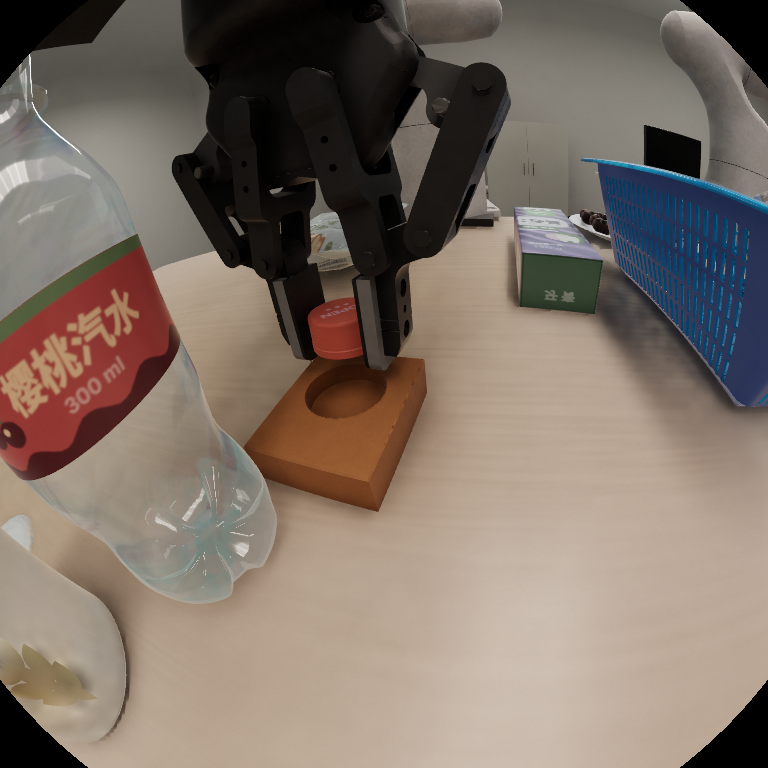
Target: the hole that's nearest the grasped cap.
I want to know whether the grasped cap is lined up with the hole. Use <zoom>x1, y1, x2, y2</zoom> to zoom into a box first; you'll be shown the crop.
<zoom>260, 270, 440, 450</zoom>
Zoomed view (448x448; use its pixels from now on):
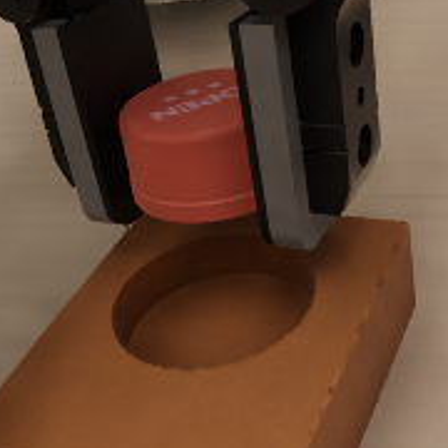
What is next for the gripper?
Tilt the grasped cap's rear end 3° to the left and 3° nearer to the camera, pivoting on its leading end. Move the grasped cap 5.8 mm to the left and 12.1 mm nearer to the camera. Then guide it straight in.
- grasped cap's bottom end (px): (217, 178)
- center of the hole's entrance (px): (211, 295)
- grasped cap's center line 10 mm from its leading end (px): (207, 125)
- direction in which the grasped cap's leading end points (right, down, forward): [0.11, 0.81, 0.57]
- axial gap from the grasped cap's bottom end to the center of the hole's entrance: 14.5 mm
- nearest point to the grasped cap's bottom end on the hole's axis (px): (192, 224)
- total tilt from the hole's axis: 4°
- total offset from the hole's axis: 13.4 mm
